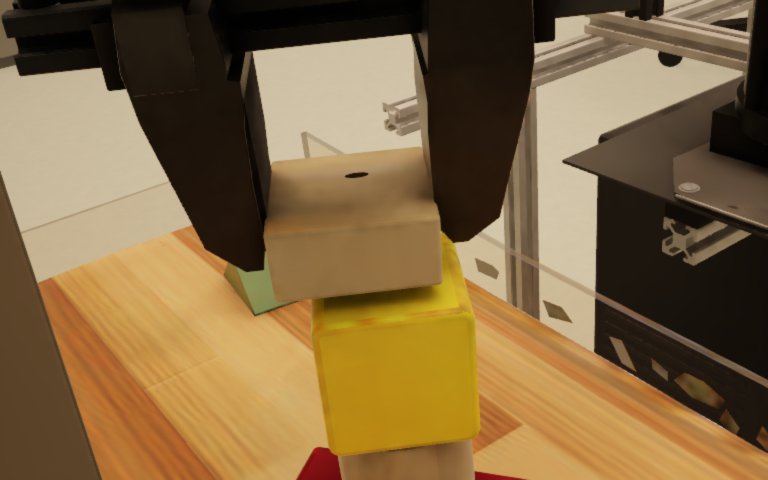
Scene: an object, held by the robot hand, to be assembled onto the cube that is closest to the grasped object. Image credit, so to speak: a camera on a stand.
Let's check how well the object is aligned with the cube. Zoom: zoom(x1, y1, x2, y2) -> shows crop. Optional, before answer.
zoom(180, 70, 580, 470)
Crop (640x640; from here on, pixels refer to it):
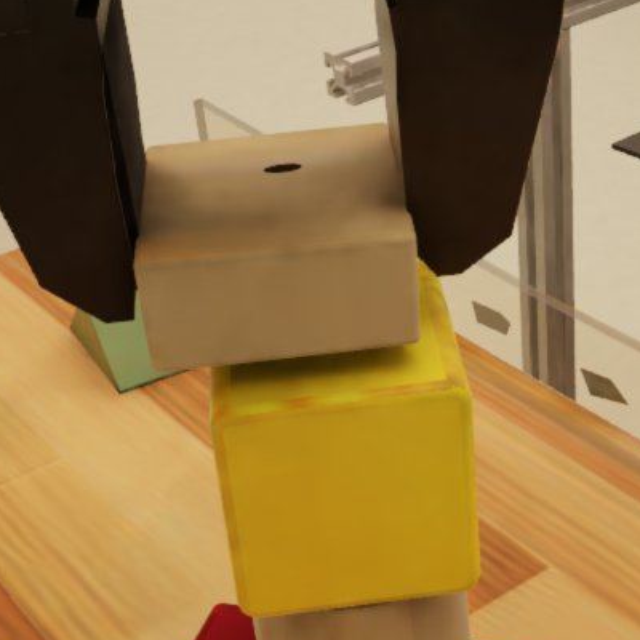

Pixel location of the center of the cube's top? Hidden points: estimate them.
x=330, y=327

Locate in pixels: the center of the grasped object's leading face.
x=282, y=293

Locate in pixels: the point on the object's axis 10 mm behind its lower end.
x=273, y=217

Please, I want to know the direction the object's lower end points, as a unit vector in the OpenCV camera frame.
[0.10, 0.87, 0.49]

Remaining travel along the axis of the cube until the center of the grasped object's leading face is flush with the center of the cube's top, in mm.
3 mm

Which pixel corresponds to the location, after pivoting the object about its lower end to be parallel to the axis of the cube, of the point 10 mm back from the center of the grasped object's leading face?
x=273, y=217

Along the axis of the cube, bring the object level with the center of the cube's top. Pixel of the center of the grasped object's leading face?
x=285, y=317

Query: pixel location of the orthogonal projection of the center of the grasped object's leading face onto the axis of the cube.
x=327, y=302

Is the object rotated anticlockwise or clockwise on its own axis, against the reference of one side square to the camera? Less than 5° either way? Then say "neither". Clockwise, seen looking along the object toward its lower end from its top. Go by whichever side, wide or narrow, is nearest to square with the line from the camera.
neither

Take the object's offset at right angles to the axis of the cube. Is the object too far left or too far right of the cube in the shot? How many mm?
Left, 5 mm

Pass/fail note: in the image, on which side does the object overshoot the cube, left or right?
Left

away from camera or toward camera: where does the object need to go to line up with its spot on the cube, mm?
toward camera, 3 mm

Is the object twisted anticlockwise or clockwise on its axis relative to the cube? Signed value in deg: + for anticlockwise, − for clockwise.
0

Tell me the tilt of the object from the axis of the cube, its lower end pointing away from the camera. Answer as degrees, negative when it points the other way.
1

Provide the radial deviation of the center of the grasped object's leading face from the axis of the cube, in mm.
6 mm
